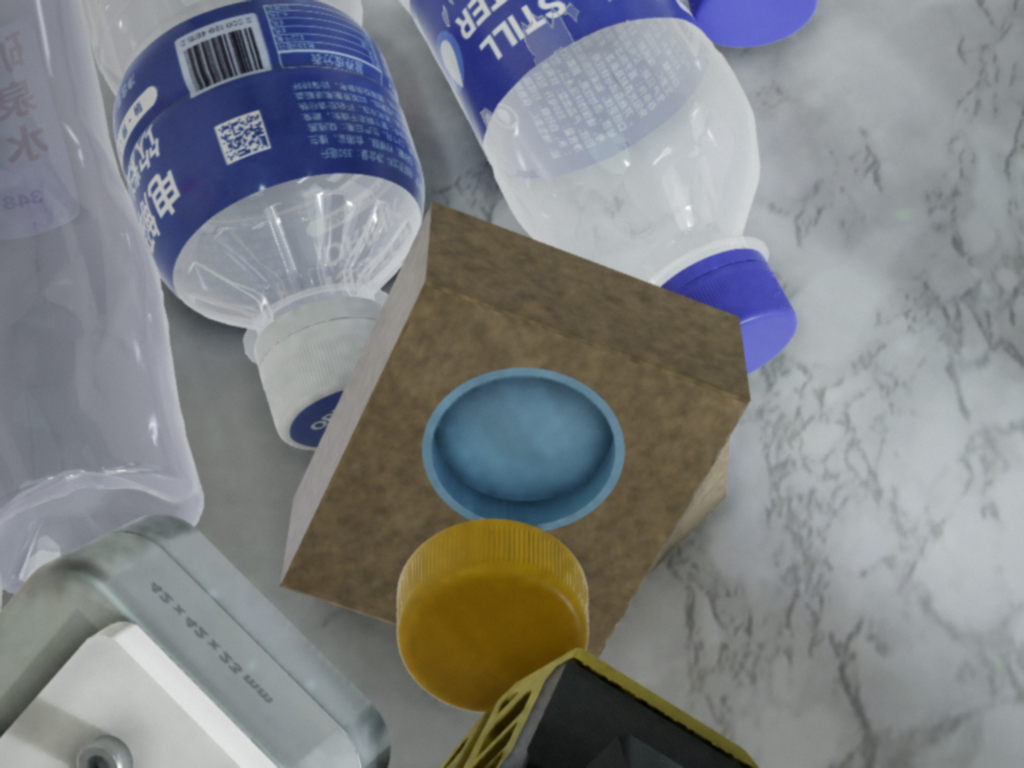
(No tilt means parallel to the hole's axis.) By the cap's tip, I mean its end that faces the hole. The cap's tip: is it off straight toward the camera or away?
Away, by 3°.
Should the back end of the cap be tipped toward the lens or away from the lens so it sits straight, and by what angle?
Away from the lens, 3°
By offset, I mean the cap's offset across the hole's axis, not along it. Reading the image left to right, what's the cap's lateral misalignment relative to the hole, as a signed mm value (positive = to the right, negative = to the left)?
-4.6 mm
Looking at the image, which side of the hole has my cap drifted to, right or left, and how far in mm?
Left, 4.6 mm
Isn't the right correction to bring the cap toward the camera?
No
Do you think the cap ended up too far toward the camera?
Yes
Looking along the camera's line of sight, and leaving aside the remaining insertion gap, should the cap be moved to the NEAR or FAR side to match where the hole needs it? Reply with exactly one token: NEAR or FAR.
FAR
